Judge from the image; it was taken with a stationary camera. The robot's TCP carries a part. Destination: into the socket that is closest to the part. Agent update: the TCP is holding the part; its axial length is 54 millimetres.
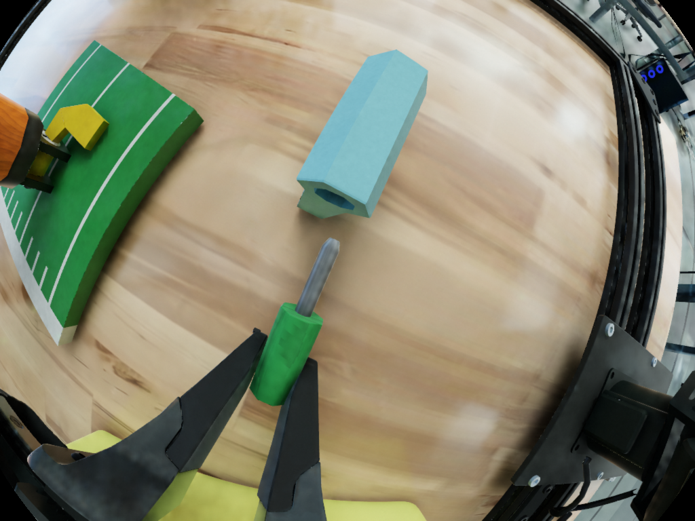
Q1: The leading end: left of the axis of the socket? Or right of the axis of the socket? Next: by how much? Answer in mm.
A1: 5.3 mm right

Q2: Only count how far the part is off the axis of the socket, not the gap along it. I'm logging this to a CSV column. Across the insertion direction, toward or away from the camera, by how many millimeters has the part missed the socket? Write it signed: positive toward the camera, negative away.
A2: 8.0

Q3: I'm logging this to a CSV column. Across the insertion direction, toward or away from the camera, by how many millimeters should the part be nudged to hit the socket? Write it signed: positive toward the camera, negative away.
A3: -8.0

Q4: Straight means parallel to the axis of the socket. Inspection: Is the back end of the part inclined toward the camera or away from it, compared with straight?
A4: The back end is inclined 7° away from the camera.

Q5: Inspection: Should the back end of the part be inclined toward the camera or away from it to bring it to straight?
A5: The back end should be inclined 7° toward the camera.

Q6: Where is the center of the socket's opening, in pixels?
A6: x=334, y=199

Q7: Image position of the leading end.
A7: x=334, y=239

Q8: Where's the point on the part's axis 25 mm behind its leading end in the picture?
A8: x=300, y=317

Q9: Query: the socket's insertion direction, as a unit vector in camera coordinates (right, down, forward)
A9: [0.41, -0.91, 0.06]

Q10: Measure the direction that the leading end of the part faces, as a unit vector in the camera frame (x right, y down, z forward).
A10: [0.41, -0.91, -0.06]

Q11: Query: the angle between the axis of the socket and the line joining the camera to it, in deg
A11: 76

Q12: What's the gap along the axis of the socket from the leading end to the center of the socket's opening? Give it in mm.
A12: 12.4 mm

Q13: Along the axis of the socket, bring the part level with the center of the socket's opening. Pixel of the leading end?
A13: x=352, y=200
